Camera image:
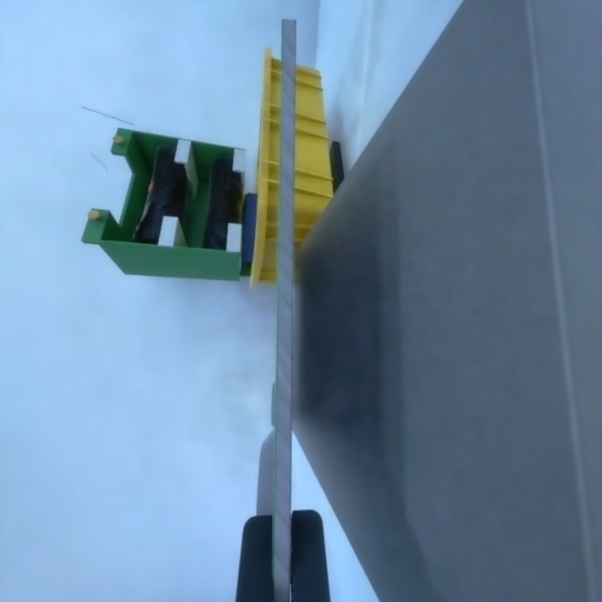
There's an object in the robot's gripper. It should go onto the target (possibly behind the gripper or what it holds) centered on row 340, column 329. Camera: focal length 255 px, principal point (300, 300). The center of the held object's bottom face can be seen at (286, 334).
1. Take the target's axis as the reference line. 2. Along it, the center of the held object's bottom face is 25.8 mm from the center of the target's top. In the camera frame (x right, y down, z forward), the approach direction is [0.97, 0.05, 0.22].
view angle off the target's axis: 71°
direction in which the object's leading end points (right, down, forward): [1.00, 0.01, 0.07]
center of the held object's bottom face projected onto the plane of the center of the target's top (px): (323, 334)
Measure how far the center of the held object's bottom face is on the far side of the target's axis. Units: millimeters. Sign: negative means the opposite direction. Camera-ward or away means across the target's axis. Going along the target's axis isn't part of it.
14.1
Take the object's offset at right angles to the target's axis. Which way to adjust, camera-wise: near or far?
Near.
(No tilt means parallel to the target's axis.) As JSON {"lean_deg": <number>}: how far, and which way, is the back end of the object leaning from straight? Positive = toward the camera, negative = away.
{"lean_deg": -9}
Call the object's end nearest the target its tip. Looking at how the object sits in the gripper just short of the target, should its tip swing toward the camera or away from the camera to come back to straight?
Its tip should swing 9° away from the camera.
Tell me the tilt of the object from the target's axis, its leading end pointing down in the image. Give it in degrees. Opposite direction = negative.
-1
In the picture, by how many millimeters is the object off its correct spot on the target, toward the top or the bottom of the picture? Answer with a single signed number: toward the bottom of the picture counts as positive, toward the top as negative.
-3.5 mm
